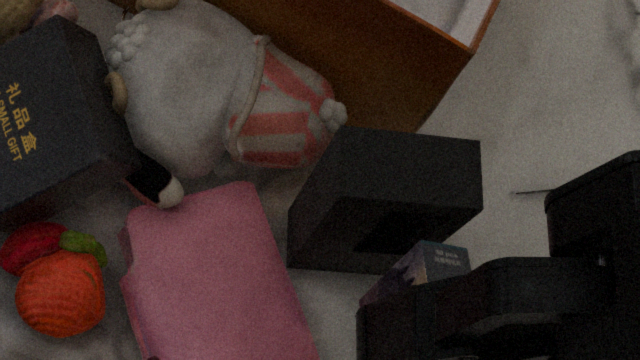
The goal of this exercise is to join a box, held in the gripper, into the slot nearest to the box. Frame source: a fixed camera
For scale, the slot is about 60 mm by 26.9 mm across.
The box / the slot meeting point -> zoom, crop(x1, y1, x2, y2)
crop(320, 170, 510, 360)
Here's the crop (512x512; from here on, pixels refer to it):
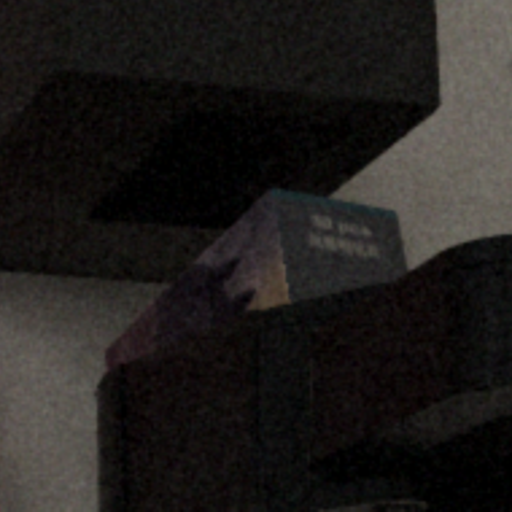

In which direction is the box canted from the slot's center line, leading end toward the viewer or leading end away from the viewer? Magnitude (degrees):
13° away

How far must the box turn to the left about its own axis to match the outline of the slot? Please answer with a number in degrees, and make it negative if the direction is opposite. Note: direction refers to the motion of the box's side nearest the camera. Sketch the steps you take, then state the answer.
Across its leading end, its midline runs from (181, 270) to (305, 291)
Matched to the slot, that would run from (175, 277) to (311, 284)
So it's rolled about 13° to the right
So: 13

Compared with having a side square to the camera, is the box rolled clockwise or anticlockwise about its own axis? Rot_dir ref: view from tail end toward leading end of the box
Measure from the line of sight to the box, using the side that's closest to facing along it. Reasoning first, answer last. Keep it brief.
Across its leading end, its midline runs from (181, 270) to (305, 291)
Square to the camera, that would run from (173, 290) to (315, 271)
So it's rolled about 34° clockwise
So: clockwise

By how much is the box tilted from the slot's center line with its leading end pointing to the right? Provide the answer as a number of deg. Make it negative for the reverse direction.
-6
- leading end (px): (244, 280)
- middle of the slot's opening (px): (212, 175)
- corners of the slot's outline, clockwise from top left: (188, 111), (354, 126), (232, 230), (86, 218)
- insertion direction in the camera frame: [0.02, -0.93, 0.36]
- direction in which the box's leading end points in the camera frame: [-0.07, -0.82, 0.57]
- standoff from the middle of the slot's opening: 17.9 mm
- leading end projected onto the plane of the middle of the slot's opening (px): (242, 175)
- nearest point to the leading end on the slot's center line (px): (213, 280)
